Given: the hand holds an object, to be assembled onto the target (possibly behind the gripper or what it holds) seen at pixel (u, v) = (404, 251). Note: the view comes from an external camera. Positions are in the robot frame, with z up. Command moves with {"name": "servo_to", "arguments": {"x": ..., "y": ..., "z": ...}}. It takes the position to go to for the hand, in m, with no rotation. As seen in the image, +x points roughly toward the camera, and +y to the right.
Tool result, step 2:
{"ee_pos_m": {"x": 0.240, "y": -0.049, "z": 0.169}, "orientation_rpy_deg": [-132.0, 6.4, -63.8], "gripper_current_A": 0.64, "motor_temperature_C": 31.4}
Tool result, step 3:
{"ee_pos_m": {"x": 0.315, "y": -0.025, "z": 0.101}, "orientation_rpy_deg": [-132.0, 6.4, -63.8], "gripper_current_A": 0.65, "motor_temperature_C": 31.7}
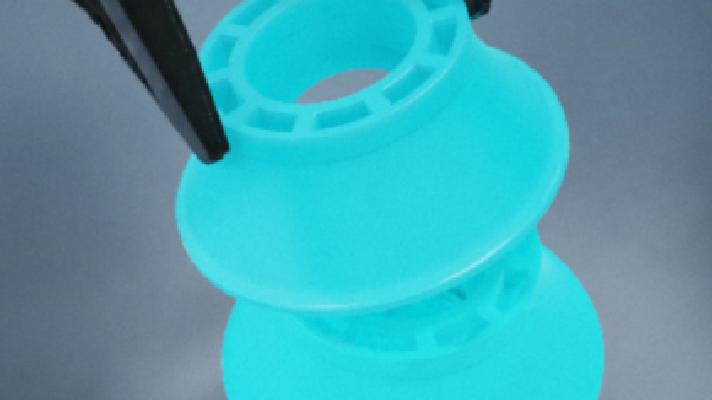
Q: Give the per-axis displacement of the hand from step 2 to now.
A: {"x": 0.075, "y": 0.024, "z": -0.068}
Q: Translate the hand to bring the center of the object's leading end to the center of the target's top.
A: {"name": "servo_to", "arguments": {"x": 0.326, "y": -0.021, "z": 0.094}}
